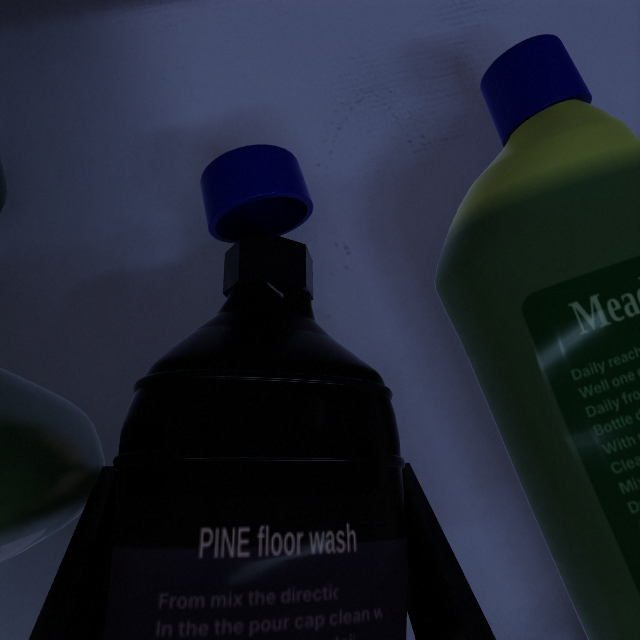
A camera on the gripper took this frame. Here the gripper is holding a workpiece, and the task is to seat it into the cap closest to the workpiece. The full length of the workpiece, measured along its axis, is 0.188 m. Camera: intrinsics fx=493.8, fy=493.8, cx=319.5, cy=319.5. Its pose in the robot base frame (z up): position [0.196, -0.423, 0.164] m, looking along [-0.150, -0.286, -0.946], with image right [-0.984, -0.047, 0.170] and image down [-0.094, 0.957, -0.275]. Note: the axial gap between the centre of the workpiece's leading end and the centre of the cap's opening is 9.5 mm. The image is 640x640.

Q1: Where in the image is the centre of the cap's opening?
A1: (261, 220)

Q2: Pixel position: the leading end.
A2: (269, 256)

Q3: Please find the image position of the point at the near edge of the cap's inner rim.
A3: (256, 199)

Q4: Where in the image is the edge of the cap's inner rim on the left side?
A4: (215, 232)

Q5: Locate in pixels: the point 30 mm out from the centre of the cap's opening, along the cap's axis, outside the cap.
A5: (286, 313)

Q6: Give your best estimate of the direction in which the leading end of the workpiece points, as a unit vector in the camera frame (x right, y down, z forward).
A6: [-0.01, -0.94, 0.35]

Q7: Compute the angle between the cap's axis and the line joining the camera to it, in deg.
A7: 66°

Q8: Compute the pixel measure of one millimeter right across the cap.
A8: 3.3

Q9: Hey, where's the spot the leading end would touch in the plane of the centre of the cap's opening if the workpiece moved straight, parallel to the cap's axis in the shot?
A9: (262, 228)

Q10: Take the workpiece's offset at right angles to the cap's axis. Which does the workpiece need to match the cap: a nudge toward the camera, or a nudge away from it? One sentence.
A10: It needs a nudge toward the camera.

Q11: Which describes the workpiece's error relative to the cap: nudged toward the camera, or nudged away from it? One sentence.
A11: It's nudged away from the camera.

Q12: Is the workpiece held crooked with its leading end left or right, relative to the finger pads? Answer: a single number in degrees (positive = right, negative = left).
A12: +1

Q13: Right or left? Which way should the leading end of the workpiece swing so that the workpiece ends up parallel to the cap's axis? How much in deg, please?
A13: Left, 14°

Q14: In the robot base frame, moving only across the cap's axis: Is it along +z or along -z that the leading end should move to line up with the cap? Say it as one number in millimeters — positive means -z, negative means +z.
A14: -5.8

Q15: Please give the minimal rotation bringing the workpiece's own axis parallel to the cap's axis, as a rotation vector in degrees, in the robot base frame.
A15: [-6, -1, 16]

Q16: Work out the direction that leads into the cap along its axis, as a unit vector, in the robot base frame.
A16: [0.32, -0.95, 0.03]

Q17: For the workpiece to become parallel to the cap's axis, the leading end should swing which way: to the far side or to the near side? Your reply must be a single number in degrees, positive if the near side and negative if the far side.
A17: +9

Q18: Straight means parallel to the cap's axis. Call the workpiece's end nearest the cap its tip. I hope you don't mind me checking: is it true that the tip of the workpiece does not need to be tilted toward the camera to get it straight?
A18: No
